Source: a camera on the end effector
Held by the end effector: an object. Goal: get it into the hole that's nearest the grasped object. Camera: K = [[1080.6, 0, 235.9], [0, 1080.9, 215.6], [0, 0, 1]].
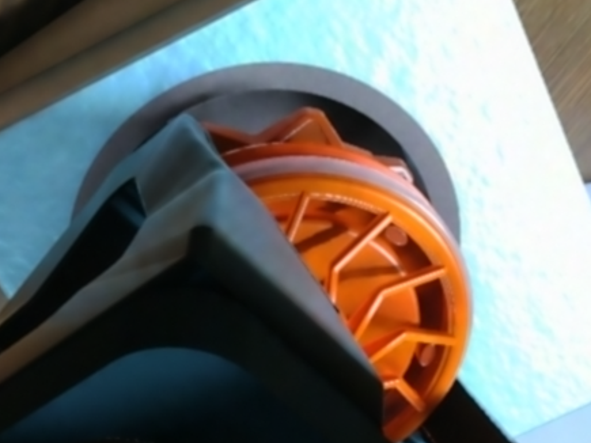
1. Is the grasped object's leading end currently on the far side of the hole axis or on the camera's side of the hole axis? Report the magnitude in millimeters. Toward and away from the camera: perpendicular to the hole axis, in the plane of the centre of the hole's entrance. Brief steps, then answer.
Leading end at (267, 257), hole at (266, 254)
Gap along the axis ≈ 7.2 mm
Pushed straight in, it lands at (262, 238)
Its miss has a component of 15.7 px towards the camera
Scale that way ≈ 5.56 px/mm
Offset = 15.7 / 5.56 = 2.8 mm
Answer: 2.8 mm to the camera's side
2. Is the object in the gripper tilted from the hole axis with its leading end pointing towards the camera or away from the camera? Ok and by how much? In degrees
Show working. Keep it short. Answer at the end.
Leading end at (267, 257)
10 mm back along its center line: (277, 291)
If it were straight, that would be at (274, 287)
The difference has a component of 4.6 px away from the camera
At about 6.01 px/mm, that's 4.6 / 6.01 = 0.8 mm
Its back end leans asin(0.8 / 10) = 5° that way, so its leading end points towards the camera
Answer: 5° towards
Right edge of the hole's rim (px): (433, 212)
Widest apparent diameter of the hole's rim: 342 px
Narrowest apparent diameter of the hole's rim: 307 px
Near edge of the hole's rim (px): (226, 94)
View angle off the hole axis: 26°
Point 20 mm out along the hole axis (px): (281, 312)
